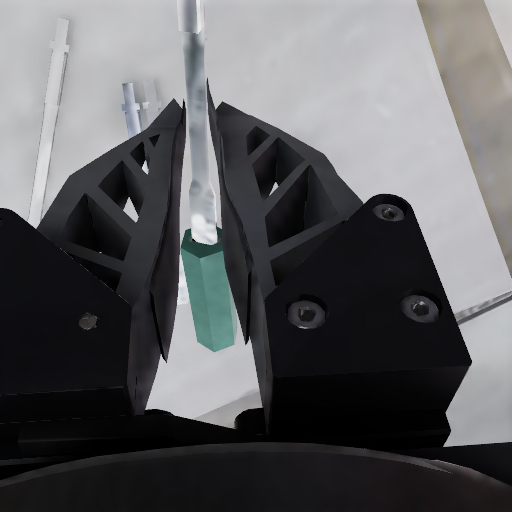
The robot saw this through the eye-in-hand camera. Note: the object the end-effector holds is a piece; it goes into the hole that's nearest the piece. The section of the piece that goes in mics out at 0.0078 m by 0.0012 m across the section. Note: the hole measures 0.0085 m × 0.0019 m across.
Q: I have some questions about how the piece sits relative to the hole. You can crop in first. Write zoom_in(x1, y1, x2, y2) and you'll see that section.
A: zoom_in(130, 160, 270, 300)
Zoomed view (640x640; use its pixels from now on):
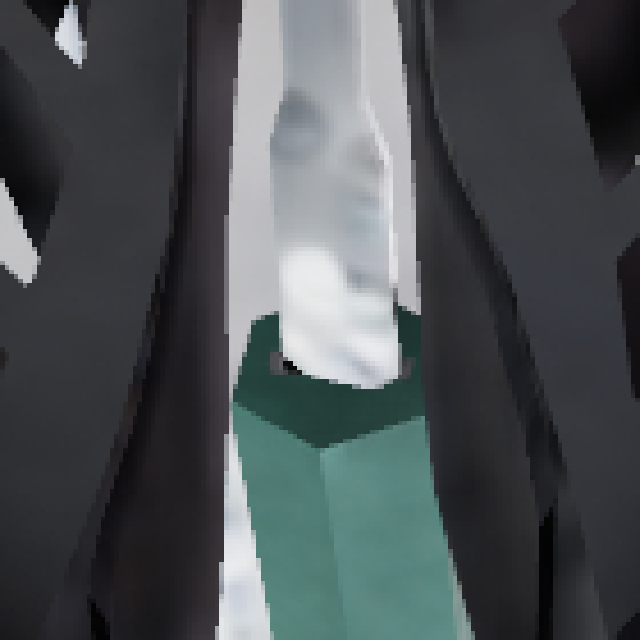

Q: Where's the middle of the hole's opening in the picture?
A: (340, 365)

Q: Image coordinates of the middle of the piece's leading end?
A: (341, 378)

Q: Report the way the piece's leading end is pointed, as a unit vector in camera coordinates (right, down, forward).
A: [-0.02, 0.70, 0.71]

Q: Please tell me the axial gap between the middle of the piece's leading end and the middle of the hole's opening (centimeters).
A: 0.3

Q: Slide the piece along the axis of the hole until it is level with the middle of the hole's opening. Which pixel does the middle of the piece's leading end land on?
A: (345, 411)

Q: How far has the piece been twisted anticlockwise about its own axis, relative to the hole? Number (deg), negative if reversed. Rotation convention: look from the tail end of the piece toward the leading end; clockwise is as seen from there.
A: -9.6

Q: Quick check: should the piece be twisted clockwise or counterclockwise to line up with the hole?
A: counterclockwise

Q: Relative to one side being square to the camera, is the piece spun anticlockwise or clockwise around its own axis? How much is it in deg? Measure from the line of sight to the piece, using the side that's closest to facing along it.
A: 21.8° clockwise

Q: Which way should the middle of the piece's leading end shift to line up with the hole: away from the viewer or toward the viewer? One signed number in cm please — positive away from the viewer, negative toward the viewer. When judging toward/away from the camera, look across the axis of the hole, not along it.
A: 0.4

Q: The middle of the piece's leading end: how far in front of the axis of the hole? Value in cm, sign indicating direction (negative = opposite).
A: 0.4
